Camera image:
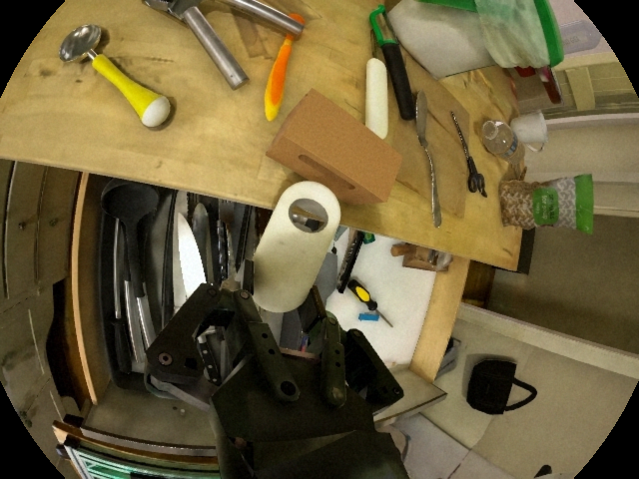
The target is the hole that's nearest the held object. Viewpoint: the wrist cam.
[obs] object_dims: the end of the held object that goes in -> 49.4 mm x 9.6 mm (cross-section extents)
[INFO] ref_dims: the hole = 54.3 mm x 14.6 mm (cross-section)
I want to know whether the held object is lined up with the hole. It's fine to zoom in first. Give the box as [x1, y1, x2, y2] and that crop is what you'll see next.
[160, 100, 410, 350]
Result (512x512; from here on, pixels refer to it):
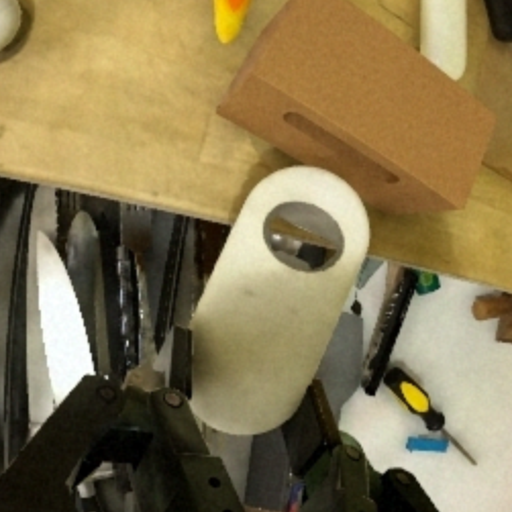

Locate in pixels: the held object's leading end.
[331, 173]

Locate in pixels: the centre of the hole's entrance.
[342, 149]

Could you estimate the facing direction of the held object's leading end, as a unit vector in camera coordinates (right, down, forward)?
[0.40, -0.91, 0.11]

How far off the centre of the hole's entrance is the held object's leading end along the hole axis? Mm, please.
12.0 mm

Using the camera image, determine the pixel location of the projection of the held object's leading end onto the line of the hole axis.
[330, 175]

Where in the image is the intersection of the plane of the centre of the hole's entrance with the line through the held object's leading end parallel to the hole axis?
[343, 147]

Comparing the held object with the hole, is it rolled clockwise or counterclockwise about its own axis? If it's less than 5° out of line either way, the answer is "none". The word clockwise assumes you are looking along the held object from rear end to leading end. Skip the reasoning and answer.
counterclockwise

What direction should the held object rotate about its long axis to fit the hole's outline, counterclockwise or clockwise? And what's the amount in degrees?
clockwise, 14°

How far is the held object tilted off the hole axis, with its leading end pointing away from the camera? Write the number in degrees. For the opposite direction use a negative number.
0

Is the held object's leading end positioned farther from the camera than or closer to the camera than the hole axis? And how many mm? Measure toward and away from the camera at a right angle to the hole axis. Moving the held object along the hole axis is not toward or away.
Can't tell exactly from this view: probably between 7.0 mm closer and 3.0 mm farther. I'd look again from closer, or from another side.

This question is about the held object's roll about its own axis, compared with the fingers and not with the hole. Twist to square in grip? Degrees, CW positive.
+13°

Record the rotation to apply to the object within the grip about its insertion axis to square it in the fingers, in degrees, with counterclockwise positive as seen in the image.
-13°
